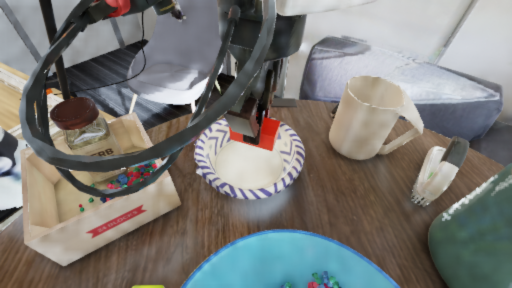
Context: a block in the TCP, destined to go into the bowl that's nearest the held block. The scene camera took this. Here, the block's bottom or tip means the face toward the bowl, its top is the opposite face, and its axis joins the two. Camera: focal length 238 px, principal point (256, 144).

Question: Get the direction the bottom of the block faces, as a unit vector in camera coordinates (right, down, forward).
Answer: [-0.05, 0.63, 0.77]

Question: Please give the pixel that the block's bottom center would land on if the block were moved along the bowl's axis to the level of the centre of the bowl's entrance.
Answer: (253, 142)

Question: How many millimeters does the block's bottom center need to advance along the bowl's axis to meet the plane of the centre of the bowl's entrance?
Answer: 10.3 mm

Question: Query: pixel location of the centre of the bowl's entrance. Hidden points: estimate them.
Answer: (250, 147)

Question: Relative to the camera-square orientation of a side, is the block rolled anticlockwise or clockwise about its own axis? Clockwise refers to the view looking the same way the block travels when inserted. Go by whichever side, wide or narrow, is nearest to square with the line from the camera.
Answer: Clockwise

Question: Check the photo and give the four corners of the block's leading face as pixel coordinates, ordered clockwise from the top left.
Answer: (237, 124), (278, 136), (272, 151), (229, 139)

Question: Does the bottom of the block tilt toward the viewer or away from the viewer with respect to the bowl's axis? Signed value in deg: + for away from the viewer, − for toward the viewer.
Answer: 4

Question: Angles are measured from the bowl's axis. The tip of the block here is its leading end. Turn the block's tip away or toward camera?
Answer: toward

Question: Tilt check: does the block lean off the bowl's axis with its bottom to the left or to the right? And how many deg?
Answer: 1° left

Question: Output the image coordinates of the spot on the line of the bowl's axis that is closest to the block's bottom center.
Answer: (250, 142)

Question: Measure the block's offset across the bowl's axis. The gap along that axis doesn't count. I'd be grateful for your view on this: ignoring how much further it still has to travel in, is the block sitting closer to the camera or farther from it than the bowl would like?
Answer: farther

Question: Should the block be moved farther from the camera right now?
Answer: No

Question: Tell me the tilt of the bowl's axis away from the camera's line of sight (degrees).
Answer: 42

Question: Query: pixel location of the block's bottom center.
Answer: (254, 137)
